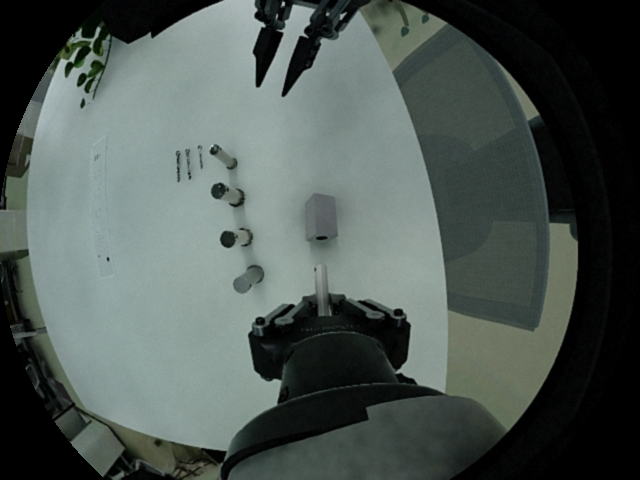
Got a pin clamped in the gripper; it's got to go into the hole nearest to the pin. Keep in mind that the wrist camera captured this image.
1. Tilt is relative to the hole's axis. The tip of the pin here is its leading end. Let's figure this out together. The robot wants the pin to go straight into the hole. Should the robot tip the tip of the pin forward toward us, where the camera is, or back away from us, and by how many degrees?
Forward toward us, 11 degrees.

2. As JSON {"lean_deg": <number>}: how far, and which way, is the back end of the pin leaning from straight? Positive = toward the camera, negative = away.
{"lean_deg": 11}

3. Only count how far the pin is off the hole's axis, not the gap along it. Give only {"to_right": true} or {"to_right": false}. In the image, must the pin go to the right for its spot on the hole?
{"to_right": true}

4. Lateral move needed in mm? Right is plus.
2.9 mm
